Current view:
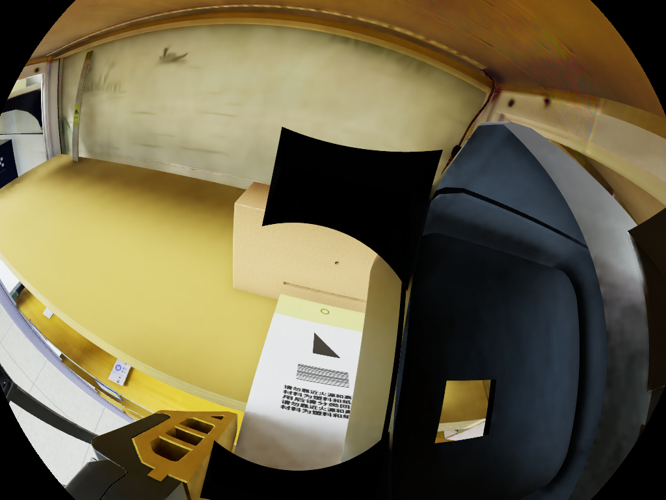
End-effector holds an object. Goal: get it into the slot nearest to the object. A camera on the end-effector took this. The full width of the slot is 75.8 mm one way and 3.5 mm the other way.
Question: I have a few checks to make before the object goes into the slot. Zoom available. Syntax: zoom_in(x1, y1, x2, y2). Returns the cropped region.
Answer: zoom_in(170, 230, 440, 500)
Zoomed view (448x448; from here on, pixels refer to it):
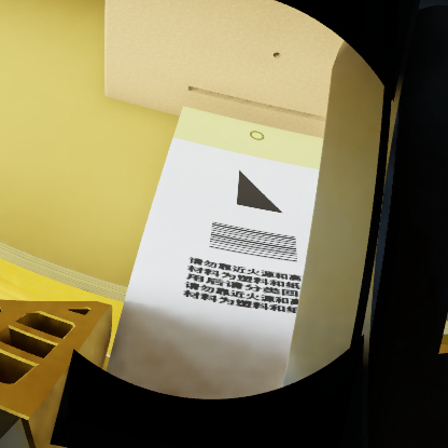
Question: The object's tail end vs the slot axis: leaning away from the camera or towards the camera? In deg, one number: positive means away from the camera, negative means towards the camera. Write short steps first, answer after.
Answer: If it were straight, the object would be seen about 49° from end-on
It's seen about 35° from end-on
Its tail end leans 49 - 35 = 14° towards the camera, so its leading end points away from the camera
Answer: -14
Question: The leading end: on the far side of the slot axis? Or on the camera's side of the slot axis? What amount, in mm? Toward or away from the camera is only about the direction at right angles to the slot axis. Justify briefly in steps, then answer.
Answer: Leading end at [257, 124], slot at [259, 104]
Gap along the axis ≈ 16.0 mm
Pushed straight in, it lands at [259, 101]
Its miss has a component of 3.5 px towards the camera
Scale that way ≈ 1.34 px/mm
Offset = 3.5 / 1.34 = 2.6 mm
Answer: camera's side, 2.6 mm
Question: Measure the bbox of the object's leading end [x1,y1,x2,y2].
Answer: [188, 106, 323, 139]
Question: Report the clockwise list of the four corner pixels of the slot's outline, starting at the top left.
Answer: [188, 85], [328, 117], [326, 121], [187, 90]
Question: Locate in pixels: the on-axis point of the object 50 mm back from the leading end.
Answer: [254, 197]
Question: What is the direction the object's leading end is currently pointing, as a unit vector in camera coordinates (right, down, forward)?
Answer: [-0.01, -0.39, 0.92]
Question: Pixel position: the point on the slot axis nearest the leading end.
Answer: [256, 128]
